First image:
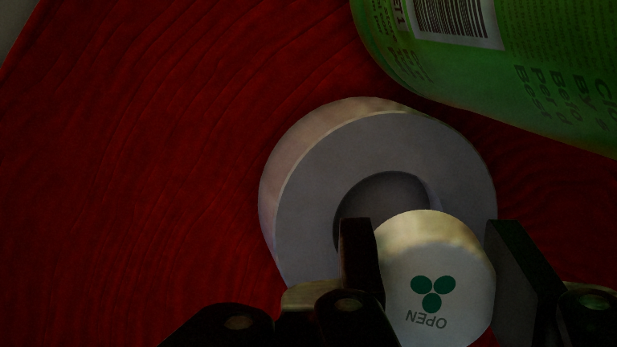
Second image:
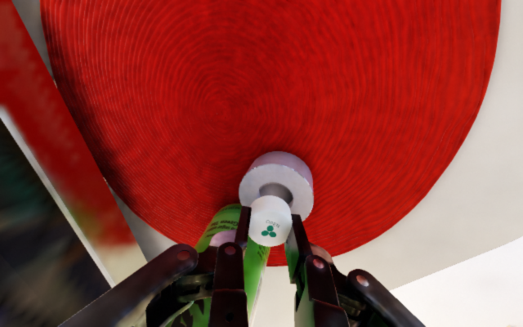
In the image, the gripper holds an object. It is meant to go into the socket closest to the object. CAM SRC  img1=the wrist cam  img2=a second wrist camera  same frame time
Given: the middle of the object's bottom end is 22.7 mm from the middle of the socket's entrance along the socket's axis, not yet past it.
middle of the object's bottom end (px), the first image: (420, 266)
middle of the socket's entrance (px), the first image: (389, 227)
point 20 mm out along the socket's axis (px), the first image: (413, 251)
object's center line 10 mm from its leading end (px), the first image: (426, 284)
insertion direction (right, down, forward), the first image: [-0.20, -0.22, 0.95]
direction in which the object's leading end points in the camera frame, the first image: [-0.01, -0.30, 0.95]
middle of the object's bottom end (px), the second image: (269, 212)
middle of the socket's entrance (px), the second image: (274, 198)
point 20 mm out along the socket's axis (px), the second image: (270, 213)
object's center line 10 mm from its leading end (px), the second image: (269, 221)
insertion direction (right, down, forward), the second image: [0.22, -0.39, 0.89]
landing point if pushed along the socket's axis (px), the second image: (274, 195)
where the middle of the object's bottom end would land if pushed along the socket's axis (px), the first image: (391, 237)
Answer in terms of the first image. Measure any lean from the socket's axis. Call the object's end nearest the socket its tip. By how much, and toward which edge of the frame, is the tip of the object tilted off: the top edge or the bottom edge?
4° toward the top edge
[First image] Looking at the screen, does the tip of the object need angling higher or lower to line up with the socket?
Lower
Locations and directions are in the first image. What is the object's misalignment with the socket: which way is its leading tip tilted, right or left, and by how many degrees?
Right, 11 degrees
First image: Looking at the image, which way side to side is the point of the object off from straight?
Right
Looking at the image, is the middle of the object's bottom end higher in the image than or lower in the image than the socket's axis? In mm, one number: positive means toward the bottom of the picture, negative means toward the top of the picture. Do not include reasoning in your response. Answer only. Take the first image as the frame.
2.9
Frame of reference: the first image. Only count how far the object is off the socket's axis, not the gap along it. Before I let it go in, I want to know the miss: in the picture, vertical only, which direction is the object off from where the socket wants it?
Down
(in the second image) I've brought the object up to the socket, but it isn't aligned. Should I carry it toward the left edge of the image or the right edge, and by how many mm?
The right edge, 0.9 mm
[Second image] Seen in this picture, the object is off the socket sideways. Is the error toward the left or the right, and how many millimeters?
Toward the left, 0.9 mm
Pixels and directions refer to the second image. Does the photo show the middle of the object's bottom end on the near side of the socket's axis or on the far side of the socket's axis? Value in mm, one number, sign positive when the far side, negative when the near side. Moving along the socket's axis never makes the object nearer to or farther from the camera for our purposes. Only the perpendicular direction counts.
-2.9
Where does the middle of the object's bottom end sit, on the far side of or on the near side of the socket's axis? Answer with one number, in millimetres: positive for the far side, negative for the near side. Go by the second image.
-2.9
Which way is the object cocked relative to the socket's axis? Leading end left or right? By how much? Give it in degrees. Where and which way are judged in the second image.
left, 11 deg
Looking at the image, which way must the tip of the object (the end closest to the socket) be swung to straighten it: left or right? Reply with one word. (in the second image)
right
